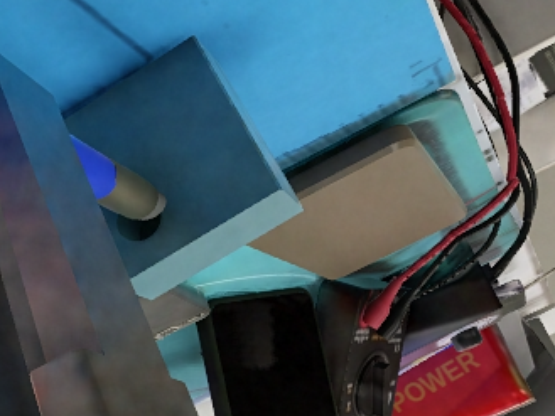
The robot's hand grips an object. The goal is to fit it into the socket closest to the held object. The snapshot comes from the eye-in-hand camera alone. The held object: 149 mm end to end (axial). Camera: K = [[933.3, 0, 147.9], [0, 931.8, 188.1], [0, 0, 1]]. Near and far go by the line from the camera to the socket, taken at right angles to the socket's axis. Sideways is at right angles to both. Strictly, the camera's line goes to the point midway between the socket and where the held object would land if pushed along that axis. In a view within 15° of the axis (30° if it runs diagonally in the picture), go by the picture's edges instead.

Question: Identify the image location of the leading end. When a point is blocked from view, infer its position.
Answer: (148, 205)

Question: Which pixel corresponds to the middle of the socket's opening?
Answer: (138, 219)

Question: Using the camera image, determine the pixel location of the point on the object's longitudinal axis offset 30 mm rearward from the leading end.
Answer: (90, 173)

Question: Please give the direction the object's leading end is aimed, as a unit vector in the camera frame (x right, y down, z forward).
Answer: [0.37, 0.22, 0.90]

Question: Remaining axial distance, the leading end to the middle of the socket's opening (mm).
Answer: 3.2 mm

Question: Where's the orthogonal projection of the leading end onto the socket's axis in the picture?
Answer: (133, 216)

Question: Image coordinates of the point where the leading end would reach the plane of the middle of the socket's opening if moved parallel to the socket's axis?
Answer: (154, 208)

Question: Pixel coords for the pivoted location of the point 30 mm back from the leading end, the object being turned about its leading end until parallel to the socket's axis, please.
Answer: (89, 171)

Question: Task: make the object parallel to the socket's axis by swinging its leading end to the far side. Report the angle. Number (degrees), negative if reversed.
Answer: -1

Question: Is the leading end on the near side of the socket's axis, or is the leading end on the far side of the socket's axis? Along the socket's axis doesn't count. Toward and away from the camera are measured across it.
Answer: Near side

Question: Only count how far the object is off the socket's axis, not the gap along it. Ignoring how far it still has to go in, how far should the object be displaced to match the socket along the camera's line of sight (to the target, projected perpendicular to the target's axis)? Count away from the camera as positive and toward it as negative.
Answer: +2.1 mm

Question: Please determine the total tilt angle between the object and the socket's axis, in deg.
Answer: 1 degree
